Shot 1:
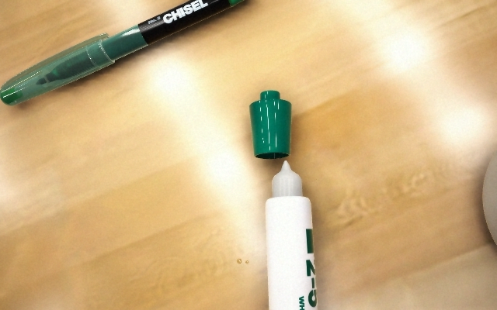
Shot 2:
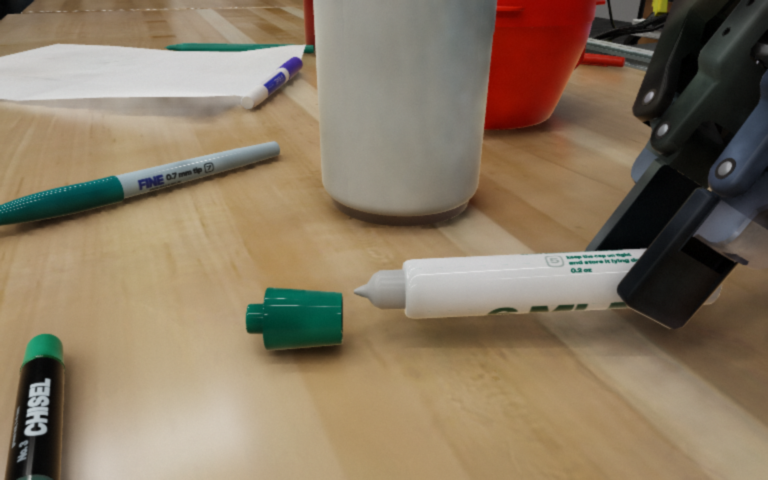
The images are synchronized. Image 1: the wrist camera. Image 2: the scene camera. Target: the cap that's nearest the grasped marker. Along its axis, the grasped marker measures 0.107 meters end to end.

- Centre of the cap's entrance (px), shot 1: x=272, y=155
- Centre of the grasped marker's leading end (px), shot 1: x=285, y=160
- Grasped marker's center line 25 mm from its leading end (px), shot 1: x=289, y=224
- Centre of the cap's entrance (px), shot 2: x=342, y=318
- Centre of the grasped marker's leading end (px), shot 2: x=353, y=291
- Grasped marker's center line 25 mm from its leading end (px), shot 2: x=437, y=287
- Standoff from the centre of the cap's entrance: 3.4 mm
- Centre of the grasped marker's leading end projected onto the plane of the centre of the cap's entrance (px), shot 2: x=342, y=291
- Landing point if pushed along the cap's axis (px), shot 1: x=285, y=152
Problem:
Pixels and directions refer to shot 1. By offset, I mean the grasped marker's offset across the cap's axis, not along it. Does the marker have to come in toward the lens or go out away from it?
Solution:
out
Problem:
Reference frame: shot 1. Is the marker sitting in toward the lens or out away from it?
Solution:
in
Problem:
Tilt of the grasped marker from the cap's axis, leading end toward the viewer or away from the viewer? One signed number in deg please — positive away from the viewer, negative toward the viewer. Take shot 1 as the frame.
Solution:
3
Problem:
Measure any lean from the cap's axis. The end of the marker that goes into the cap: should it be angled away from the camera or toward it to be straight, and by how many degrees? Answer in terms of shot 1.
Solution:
Toward the camera, 3°
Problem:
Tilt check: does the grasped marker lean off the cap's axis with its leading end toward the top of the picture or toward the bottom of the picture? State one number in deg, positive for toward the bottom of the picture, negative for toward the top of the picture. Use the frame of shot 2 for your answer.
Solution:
2
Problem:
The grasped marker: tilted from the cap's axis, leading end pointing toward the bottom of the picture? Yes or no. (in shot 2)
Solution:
Yes
